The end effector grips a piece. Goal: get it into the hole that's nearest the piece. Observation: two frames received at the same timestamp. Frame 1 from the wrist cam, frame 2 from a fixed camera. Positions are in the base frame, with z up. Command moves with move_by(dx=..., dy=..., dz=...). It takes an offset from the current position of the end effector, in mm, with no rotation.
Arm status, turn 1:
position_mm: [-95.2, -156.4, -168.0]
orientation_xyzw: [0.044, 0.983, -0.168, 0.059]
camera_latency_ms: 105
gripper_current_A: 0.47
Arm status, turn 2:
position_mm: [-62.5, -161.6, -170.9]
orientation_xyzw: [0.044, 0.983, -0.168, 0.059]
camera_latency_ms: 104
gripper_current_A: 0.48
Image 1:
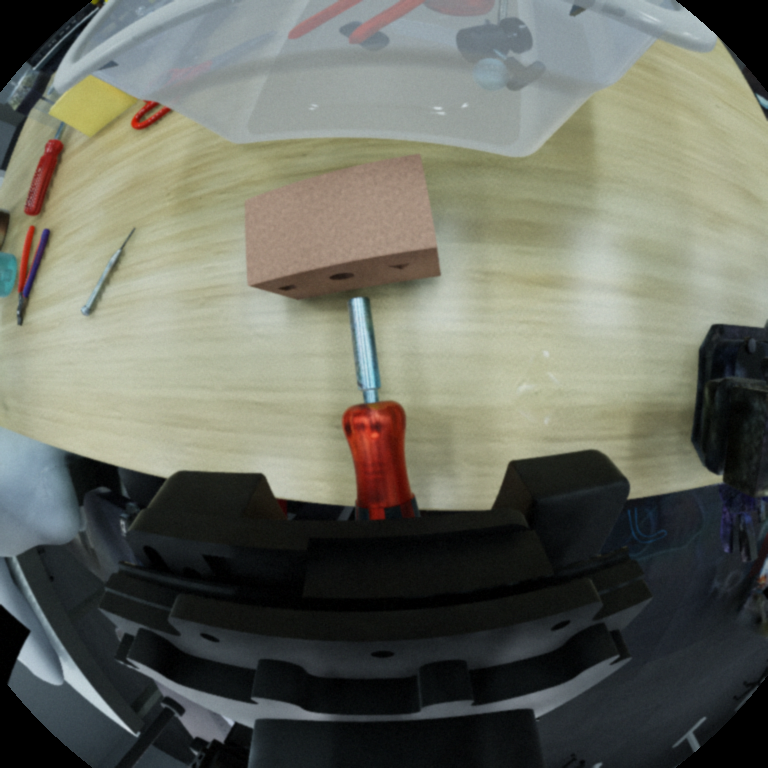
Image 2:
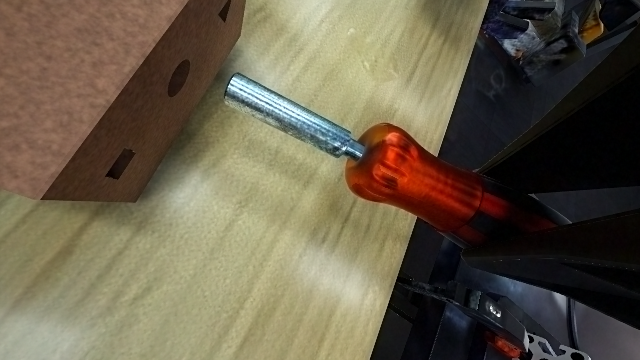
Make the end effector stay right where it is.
move_by(dx=0.0, dy=0.0, dz=0.0)

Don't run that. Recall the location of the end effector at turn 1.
[-95.2, -156.4, -168.0]

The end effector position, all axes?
[-62.5, -161.6, -170.9]
